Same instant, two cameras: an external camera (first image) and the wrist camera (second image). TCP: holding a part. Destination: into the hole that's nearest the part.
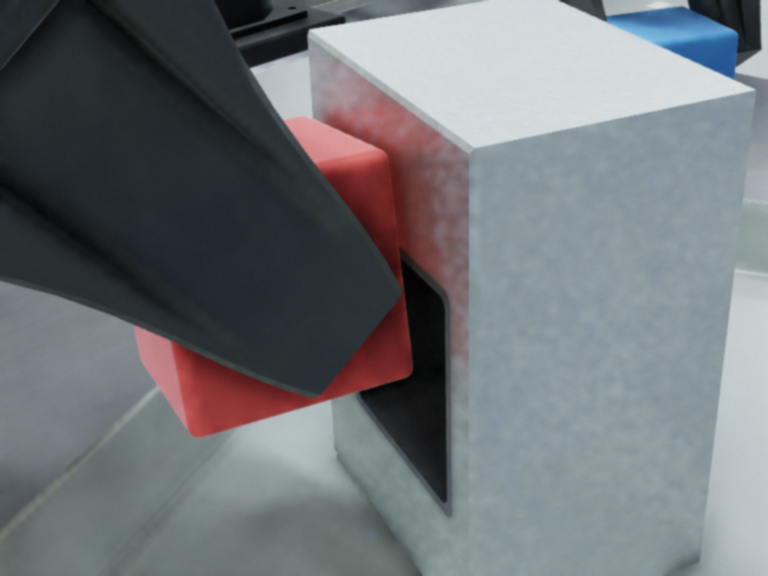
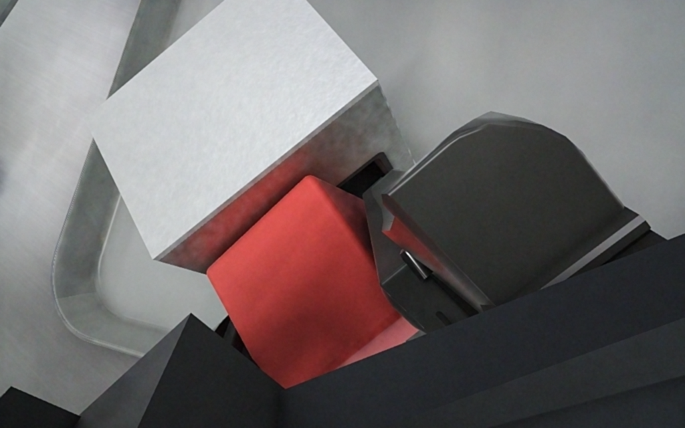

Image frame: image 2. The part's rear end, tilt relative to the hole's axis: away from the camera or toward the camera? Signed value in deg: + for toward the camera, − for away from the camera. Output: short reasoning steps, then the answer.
Leading end at (294, 232)
30 mm back along its center line: (357, 327)
If it were straight, that would be at (356, 327)
The difference has a component of 0.5 px away from the camera
At about 0.91 px/mm, that's 0.5 / 0.91 = 0.5 mm
Its rear end leans asin(0.5 / 30) = 1° that way, so its leading end points toward the camera
So: -1
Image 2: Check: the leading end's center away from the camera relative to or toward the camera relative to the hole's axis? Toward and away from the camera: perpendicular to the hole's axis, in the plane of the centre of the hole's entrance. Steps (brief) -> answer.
Image 2: leading end at (294, 232), hole at (345, 220)
Image 1: leading end at (360, 239), hole at (396, 353)
Let g be the gap along the axis, d the offset away from image 2's camera, and s the offset to the right in image 2
s ≈ -13.6 mm
In image 2 it looks -5.2 mm out along the axis: 0.92 g + 0.39 d + 0.02 s = -5.2
In image 1 it looks -20.0 mm across the axis (down is positive): 0.74 d + 0.67 s = -20.0
Solving: g = 0.9 mm, d = -14.7 mm
So: toward
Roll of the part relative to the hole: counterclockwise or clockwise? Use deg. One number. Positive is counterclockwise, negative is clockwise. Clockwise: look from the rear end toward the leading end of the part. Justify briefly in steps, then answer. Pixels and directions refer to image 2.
Across its leading end, its midline runs from (248, 274) to (343, 188)
Matched to the hole, that would run from (242, 273) to (347, 190)
So it's rolled about 9° counterclockwise
So: +9
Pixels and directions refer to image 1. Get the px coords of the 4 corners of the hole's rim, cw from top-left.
(348, 207), (444, 300), (447, 507), (358, 395)
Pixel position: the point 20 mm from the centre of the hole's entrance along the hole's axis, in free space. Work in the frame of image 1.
(283, 383)
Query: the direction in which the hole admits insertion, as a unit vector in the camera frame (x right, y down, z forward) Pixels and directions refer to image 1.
[0.91, -0.22, 0.34]
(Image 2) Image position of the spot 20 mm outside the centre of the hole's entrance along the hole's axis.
(383, 273)
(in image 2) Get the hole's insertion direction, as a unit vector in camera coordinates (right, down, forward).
[-0.54, -0.74, 0.40]
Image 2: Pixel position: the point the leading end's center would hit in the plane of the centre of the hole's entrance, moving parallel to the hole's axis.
(292, 230)
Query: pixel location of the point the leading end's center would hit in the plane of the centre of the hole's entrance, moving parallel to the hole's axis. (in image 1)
(365, 238)
